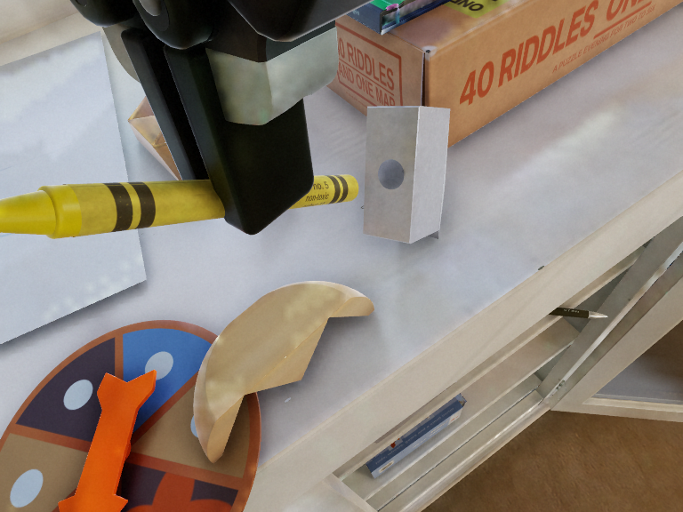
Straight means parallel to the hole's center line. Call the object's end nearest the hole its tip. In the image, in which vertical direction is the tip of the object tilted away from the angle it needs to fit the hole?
Down
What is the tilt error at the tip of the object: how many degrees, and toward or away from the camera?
2° away from the camera
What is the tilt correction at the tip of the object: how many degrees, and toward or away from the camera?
2° toward the camera
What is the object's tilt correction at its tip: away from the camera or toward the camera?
The tip needs 2° toward the camera.
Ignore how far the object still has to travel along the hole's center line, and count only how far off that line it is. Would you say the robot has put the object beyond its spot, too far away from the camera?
Yes
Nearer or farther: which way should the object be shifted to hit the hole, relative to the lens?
Nearer
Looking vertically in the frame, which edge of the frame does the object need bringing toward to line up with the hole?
The top edge
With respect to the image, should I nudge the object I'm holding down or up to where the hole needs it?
up
